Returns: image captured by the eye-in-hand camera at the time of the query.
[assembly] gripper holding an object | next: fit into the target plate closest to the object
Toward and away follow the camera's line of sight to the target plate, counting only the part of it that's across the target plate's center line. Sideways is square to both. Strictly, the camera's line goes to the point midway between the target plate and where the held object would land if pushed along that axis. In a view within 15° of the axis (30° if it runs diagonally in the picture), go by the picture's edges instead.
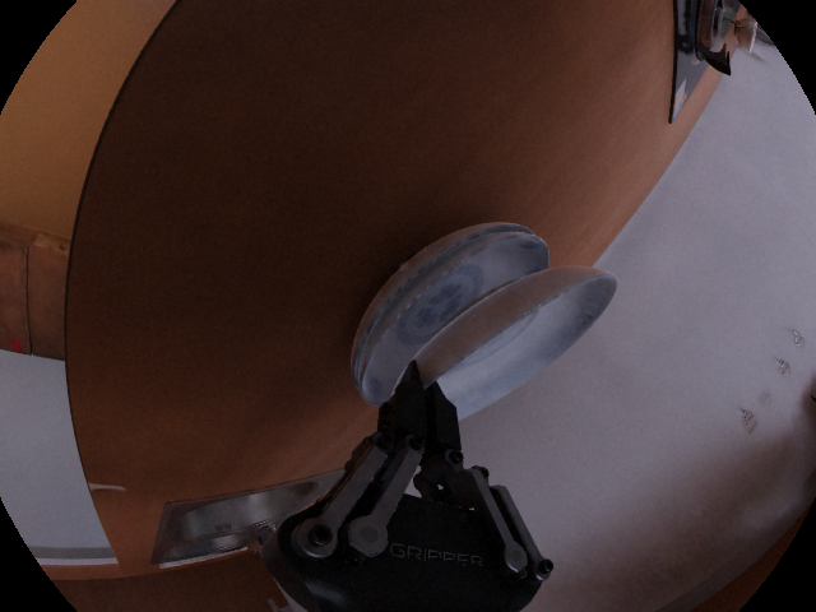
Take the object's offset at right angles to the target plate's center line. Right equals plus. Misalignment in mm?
14 mm
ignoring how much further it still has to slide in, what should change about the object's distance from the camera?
make it farther
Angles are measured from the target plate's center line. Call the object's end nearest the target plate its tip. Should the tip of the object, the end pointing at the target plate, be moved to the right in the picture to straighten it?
No
